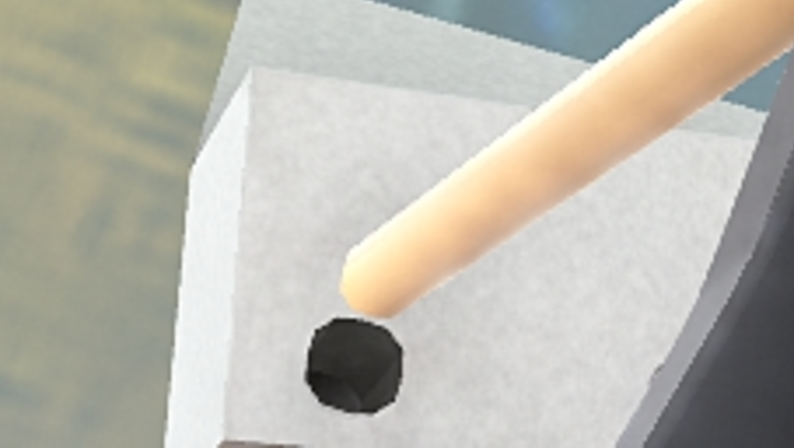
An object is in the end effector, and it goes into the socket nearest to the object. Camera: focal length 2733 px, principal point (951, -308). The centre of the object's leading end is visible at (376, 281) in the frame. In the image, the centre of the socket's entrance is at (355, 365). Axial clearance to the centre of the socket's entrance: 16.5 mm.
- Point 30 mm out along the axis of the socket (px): (450, 245)
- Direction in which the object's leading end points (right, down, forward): [-0.46, 0.38, 0.80]
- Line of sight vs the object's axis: 20 degrees
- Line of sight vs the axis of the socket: 26 degrees
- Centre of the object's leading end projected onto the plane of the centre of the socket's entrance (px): (327, 346)
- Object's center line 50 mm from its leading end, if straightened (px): (558, 42)
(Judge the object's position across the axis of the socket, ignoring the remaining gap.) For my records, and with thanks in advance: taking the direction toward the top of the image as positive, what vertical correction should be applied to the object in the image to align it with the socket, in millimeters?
-1.5 mm
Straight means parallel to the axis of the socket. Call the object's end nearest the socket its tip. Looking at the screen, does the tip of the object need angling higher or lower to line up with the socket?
Lower
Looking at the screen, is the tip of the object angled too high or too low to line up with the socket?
Too high
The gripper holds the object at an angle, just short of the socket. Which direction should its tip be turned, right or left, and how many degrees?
Right, 2 degrees
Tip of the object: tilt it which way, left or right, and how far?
2° to the right
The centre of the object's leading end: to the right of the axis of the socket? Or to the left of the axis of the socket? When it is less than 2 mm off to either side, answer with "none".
Left
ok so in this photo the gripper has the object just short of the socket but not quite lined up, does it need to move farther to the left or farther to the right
farther to the right
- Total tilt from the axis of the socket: 10 degrees
